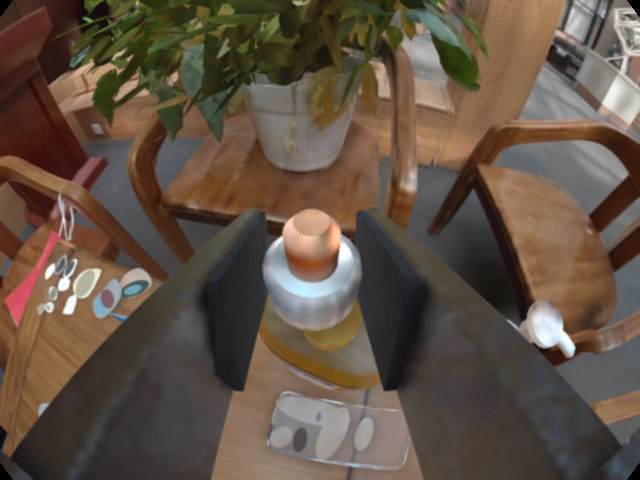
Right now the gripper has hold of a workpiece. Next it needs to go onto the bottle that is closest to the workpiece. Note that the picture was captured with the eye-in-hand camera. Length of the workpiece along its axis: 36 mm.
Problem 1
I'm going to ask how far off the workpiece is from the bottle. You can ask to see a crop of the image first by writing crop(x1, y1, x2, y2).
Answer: crop(230, 210, 410, 390)
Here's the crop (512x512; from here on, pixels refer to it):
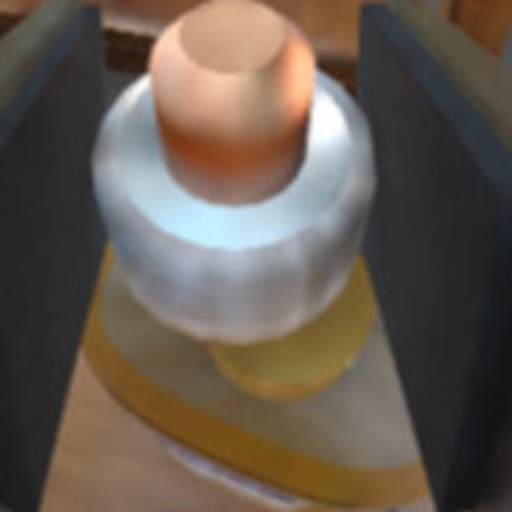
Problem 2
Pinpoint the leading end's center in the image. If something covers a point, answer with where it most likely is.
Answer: (236, 229)
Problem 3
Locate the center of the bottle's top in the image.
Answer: (288, 298)
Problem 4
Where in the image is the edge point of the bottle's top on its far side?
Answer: (292, 217)
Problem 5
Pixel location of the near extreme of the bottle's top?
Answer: (283, 384)
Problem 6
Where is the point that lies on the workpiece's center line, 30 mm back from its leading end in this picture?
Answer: (232, 77)
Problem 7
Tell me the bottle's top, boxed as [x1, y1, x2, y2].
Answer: [199, 217, 375, 384]
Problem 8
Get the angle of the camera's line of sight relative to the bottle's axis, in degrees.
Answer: 16.7°
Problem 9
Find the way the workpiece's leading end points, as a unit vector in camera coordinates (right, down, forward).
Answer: [-0.01, 0.63, 0.78]
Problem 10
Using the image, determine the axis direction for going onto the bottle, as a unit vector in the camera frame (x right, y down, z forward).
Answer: [-0.01, 0.54, 0.84]
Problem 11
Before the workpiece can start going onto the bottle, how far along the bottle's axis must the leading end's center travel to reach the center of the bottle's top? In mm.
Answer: 14 mm
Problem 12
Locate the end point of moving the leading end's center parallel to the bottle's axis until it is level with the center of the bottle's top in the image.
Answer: (237, 265)
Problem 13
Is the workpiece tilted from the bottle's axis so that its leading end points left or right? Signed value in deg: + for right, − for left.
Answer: 0.7
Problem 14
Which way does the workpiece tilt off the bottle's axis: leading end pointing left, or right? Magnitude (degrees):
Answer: right, 0.7°
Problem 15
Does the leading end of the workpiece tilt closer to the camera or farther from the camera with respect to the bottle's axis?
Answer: closer
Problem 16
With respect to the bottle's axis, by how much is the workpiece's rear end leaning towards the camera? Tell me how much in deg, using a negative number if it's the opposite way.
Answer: -6.6
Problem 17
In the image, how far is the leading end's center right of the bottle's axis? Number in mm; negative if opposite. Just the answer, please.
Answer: -8
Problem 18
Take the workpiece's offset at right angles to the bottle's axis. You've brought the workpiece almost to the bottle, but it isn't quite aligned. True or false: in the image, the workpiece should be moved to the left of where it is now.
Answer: False
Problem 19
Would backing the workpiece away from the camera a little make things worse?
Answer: Yes
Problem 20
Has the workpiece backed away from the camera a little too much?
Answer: Yes
